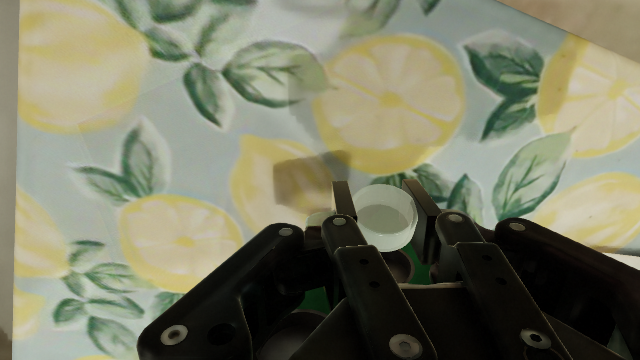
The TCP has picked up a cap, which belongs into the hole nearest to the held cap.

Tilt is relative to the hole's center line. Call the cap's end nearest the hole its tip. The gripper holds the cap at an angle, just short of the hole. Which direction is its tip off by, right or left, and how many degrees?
Left, 4.3 degrees

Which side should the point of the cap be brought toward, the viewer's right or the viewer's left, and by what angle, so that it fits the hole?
The viewer's right, 4.3°

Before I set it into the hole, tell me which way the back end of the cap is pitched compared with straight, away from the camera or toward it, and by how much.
Toward the camera by 17.9°

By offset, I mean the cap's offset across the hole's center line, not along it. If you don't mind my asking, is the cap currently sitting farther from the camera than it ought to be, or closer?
closer

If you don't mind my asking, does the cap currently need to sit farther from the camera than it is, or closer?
farther
